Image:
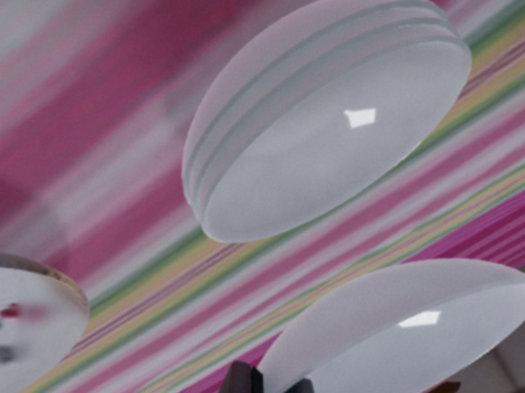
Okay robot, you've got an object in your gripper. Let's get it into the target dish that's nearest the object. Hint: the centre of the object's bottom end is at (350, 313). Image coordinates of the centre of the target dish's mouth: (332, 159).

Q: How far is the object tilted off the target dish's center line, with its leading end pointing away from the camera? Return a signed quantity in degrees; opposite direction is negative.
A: 13

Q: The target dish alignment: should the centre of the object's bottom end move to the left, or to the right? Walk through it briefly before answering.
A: Leading end at (350, 313), target dish at (332, 159)
Gap along the axis ≈ 38.2 mm
Pushed straight in, it lands at (280, 191)
Its miss has a component of 61.8 px to the left
Scale that way ≈ 3.87 px/mm
Offset = 61.8 / 3.87 = 16.0 mm
Final answer: right
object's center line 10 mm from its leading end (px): (369, 346)
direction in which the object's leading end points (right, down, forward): [-0.39, -0.84, 0.38]
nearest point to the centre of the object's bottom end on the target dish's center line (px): (407, 282)
